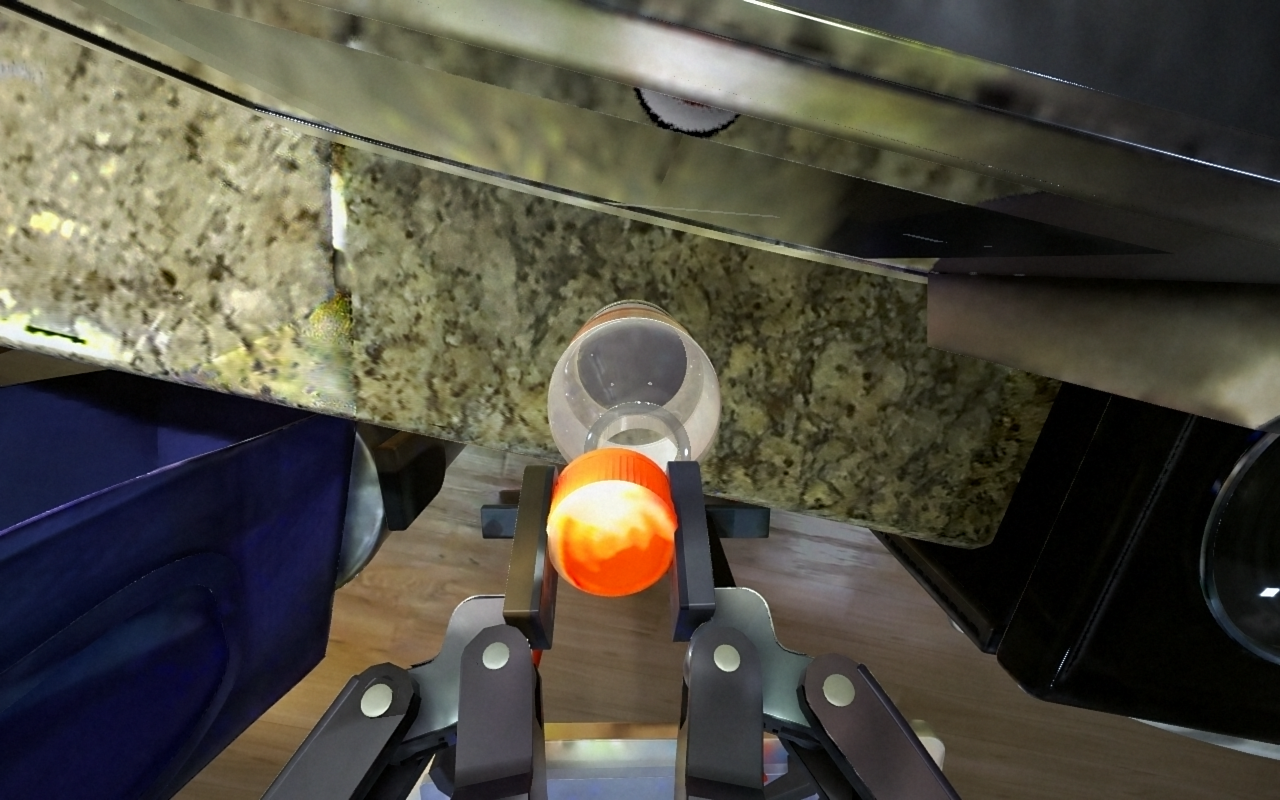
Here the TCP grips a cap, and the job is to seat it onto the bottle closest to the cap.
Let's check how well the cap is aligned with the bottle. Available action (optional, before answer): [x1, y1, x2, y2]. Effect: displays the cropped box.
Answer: [530, 350, 780, 600]
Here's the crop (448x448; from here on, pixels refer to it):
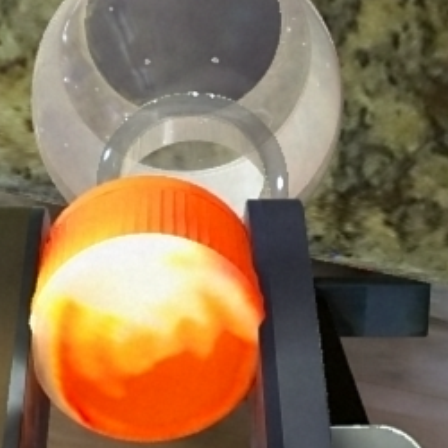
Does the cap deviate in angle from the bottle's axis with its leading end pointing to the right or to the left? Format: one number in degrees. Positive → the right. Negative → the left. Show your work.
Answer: Leading end at (148, 275)
10 mm back along its center line: (148, 315)
If it were straight, that would be at (146, 310)
The difference has a component of 1.7 px to the right
At about 8.02 px/mm, that's 1.7 / 8.02 = 0.2 mm
Its tail end leans asin(0.2 / 10) = 1° that way, so its leading end points to the left
=> -1
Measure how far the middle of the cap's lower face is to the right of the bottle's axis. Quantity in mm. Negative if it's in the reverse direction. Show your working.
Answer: Leading end at (148, 275), bottle at (192, 187)
Gap along the axis ≈ 34.6 mm
Pushed straight on, it lands at (153, 186)
Its miss has a component of 38.9 px to the left
Scale that way ≈ 5.88 px/mm
Offset = 38.9 / 5.88 = 6.6 mm
=> -6.6
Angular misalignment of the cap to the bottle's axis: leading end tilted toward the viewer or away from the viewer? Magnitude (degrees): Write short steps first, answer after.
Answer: Leading end at (148, 275)
10 mm back along its center line: (148, 315)
If it were straight, that would be at (146, 310)
The difference has a component of 4.9 px away from the viewer
At about 7.29 px/mm, that's 4.9 / 7.29 = 0.7 mm
Its tail end leans asin(0.7 / 10) = 4° that way, so its leading end points toward the viewer
=> toward, 4 deg
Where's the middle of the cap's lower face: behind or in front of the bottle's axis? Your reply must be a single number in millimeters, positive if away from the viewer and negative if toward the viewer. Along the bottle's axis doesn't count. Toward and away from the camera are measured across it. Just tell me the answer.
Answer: -0.2
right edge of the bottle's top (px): (289, 187)
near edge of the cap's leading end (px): (147, 175)
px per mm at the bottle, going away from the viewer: 5.5
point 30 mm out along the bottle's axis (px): (197, 262)
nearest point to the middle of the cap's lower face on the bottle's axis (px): (197, 277)
